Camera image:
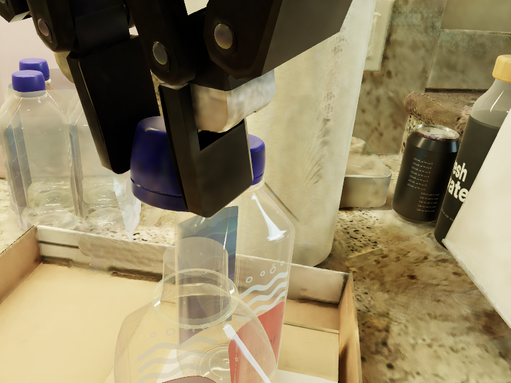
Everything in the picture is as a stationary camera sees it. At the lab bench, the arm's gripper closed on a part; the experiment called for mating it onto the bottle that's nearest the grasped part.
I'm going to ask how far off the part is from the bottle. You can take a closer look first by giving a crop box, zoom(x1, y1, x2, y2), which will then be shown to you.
zoom(100, 140, 320, 360)
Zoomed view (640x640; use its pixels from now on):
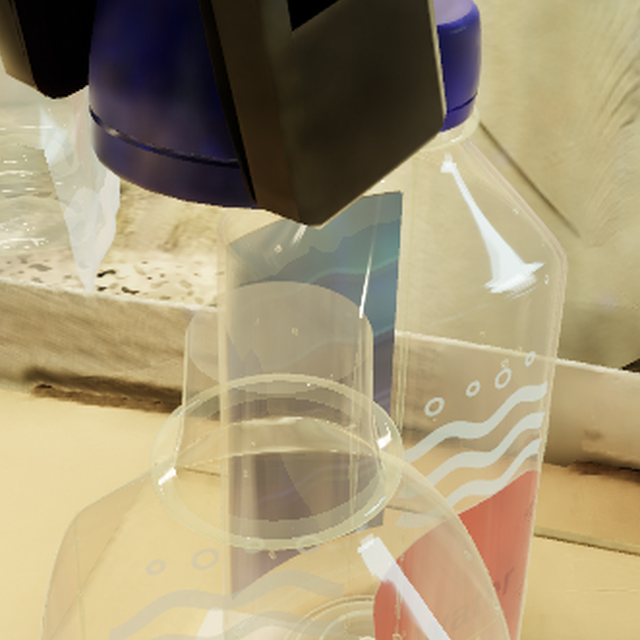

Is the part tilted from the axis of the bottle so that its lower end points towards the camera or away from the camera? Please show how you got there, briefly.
If it were straight, the part would be seen about 62° from end-on
It's seen about 70° from end-on
Its upper end leans 70 - 62 = 8° away from the camera, so its lower end points towards the camera
Answer: Towards

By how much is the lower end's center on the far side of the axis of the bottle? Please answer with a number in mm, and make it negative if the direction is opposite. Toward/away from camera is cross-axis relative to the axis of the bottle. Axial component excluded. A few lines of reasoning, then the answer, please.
Lower end at [233, 156], bottle at [280, 333]
Gap along the axis ≈ 27.1 mm
Pushed straight on, it lands at [235, 361]
Its miss has a component of 26.8 px towards the camera
Scale that way ≈ 5.03 px/mm
Offset = 26.8 / 5.03 = 5.3 mm
Answer: -5.3

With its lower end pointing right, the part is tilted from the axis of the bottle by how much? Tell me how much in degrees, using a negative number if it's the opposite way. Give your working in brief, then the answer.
Lower end at [233, 156]
10 mm back along its center line: [242, 67]
If it were straight, that would be at [232, 71]
The difference has a component of 9.7 px right
At about 9.71 px/mm, that's 9.7 / 9.71 = 1.0 mm
Its upper end leans asin(1.0 / 10) = 6° that way, so its lower end points left
Answer: -6

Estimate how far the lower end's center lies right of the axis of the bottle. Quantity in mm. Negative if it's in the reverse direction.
-5.3

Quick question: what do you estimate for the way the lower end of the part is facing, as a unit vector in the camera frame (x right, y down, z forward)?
[-0.15, 0.93, 0.32]
